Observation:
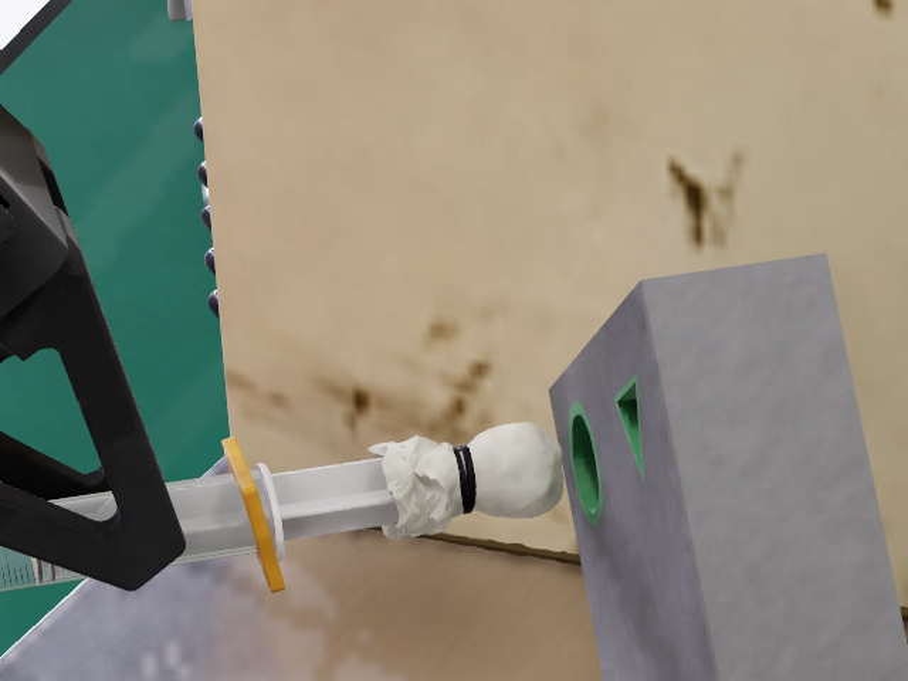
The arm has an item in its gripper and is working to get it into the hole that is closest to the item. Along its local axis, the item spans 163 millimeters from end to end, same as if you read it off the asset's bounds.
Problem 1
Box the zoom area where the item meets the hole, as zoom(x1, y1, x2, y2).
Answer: zoom(250, 120, 770, 640)
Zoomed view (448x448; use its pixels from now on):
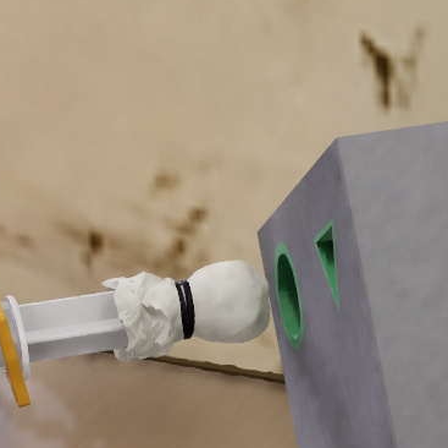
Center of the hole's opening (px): x=288, y=297
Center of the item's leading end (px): x=267, y=298
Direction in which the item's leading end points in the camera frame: [0.97, -0.14, 0.18]
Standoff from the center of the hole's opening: 4 mm
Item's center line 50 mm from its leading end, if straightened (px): x=56, y=331
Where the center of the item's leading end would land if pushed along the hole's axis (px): x=283, y=295
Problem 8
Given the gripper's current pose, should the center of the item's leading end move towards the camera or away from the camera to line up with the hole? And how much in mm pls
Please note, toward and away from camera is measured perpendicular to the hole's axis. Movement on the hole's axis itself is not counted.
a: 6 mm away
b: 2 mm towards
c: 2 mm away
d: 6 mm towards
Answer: d
